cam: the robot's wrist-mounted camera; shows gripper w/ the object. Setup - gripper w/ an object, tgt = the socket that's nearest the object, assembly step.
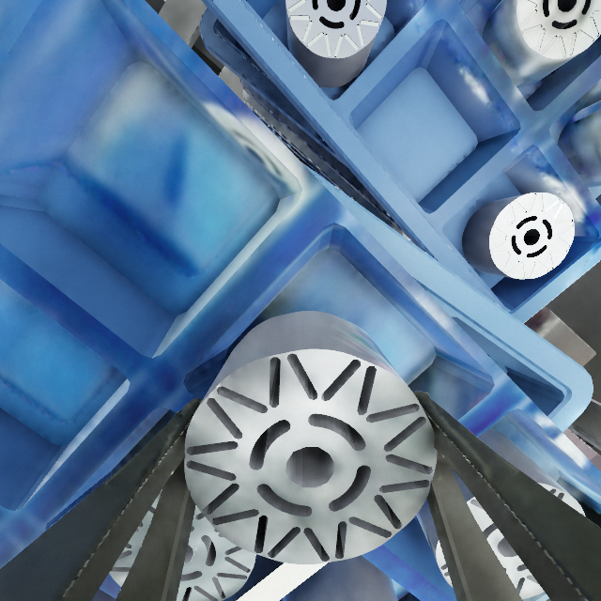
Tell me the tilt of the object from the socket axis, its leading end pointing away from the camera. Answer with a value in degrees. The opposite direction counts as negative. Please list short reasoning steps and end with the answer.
If it were straight, the object would be seen about 31° from end-on
It's seen about 31° from end-on
Its tail end leans 31 - 31 = 0°
Answer: 0

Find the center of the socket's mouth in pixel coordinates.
(340, 384)

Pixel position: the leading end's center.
(306, 392)

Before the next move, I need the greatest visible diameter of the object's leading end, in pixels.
169

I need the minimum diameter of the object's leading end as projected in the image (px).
151

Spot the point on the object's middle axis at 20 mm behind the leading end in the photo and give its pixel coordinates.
(308, 422)

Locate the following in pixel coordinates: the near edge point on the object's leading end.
(290, 312)

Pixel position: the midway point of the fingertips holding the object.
(307, 406)

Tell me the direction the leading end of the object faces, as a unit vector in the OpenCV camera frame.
[-0.01, -0.21, 0.98]

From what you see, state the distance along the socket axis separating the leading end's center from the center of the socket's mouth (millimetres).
3.9

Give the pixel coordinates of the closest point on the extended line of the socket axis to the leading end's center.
(341, 388)

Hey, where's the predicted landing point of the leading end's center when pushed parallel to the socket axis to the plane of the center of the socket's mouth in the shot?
(306, 387)

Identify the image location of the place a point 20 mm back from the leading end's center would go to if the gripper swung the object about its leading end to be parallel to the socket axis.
(308, 421)
